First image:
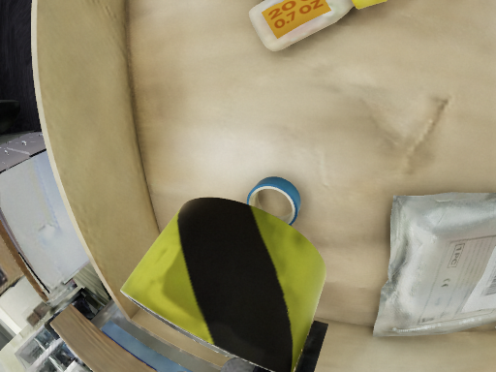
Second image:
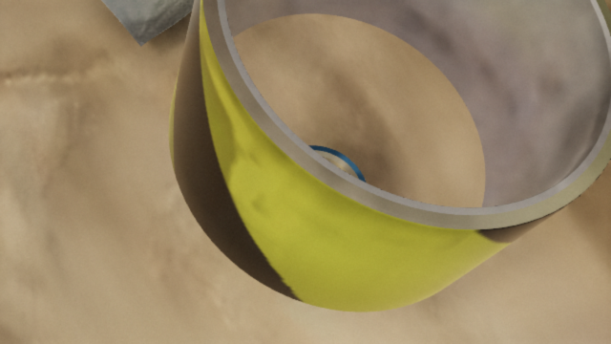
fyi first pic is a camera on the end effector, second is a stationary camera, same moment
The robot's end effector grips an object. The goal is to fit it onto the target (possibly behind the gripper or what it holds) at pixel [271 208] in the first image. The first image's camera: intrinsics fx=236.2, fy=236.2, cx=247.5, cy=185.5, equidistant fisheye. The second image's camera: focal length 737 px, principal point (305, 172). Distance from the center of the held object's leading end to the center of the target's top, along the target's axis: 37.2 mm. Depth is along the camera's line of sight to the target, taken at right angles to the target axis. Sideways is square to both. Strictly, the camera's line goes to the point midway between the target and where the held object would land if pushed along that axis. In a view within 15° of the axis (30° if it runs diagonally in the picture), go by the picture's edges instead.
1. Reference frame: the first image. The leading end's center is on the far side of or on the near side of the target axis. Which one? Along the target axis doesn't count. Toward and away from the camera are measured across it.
far side
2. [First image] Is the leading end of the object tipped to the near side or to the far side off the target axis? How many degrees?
near side, 16°
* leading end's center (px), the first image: (247, 254)
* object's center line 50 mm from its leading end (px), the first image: (202, 337)
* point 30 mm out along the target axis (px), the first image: (254, 235)
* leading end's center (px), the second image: (342, 142)
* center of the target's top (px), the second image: (311, 199)
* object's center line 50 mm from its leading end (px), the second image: (423, 23)
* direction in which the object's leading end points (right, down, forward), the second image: [-0.27, 0.42, 0.87]
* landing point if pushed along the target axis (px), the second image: (336, 189)
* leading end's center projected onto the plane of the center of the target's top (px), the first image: (269, 218)
